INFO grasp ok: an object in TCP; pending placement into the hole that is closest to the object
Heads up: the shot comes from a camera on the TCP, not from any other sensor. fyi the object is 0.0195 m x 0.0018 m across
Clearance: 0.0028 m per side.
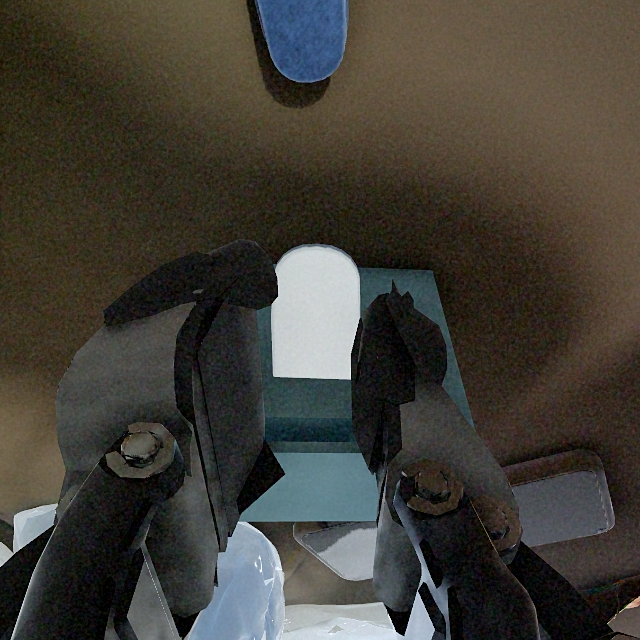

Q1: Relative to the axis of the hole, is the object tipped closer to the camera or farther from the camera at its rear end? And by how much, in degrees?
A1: farther, 3.9 deg
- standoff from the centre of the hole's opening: 23 mm
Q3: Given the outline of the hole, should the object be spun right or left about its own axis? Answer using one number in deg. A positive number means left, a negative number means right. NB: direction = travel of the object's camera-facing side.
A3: -4.8
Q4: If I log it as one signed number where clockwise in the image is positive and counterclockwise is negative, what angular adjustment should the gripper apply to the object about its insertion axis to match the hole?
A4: -4.8°
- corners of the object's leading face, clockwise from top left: (273, 371), (355, 374), (355, 380), (273, 377)
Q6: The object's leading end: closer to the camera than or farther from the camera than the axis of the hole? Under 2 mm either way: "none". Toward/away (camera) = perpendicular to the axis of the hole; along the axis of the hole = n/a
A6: none
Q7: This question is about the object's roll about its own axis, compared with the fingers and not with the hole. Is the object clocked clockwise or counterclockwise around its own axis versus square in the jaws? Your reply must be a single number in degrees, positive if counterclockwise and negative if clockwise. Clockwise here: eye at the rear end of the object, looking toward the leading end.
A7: 0.5
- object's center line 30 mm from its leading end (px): (316, 274)
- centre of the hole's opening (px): (308, 429)
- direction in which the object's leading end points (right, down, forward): [-0.02, 0.75, 0.66]
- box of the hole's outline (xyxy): [259, 417, 356, 442]
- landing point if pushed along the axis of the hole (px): (306, 430)
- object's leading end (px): (314, 376)
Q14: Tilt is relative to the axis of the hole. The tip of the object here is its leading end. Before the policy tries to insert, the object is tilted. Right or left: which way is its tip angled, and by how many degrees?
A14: Right, 4.8 degrees
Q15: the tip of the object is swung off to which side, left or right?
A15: right
